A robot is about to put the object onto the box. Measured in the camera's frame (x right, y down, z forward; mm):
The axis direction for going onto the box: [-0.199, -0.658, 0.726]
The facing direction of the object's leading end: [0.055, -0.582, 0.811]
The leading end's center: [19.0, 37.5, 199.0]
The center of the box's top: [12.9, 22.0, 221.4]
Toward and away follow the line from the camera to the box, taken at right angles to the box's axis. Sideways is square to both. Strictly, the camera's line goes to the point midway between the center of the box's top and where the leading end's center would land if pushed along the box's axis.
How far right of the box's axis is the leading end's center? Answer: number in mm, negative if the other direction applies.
2

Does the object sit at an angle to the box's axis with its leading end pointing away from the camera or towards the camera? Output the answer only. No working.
Away

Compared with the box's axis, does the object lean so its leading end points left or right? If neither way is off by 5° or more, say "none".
Right
